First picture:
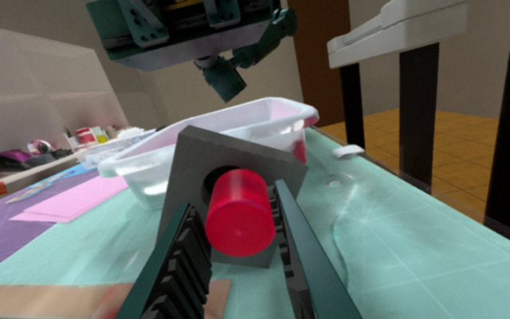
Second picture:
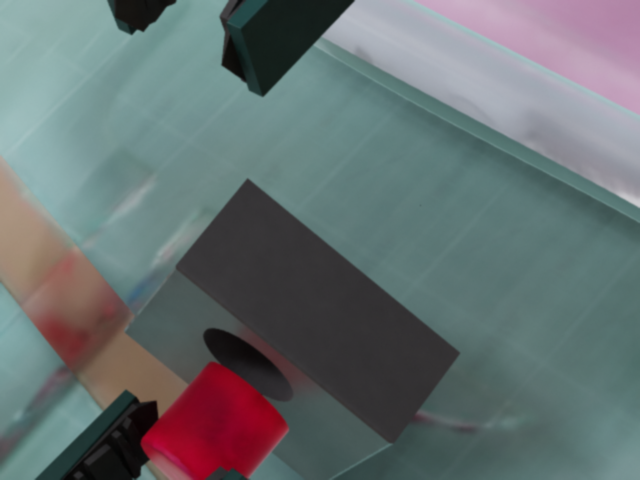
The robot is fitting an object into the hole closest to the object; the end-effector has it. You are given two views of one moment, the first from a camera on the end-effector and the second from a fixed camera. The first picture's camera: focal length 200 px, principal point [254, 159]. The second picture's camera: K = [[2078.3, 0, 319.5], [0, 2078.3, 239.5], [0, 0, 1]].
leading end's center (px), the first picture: [240, 193]
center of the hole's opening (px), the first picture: [228, 191]
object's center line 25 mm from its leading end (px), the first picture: [240, 225]
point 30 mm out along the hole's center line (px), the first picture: [229, 222]
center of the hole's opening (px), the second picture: [247, 365]
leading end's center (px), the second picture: [248, 396]
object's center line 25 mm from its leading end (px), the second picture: [187, 466]
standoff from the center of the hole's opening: 8.1 mm
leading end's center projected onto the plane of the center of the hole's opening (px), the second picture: [266, 374]
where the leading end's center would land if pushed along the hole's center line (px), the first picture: [239, 186]

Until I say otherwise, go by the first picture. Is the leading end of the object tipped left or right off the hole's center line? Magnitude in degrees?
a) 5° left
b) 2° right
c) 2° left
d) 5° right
d

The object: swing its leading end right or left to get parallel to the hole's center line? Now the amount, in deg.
left, 5°

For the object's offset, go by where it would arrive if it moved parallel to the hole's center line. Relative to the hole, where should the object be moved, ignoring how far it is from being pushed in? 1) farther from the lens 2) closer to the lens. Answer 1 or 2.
1

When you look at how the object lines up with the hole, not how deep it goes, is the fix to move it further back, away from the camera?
Yes

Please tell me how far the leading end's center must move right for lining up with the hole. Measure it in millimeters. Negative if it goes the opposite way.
-6.4

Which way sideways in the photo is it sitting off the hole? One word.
right

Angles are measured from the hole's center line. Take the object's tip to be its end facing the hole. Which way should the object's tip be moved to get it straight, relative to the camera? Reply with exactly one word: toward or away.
away
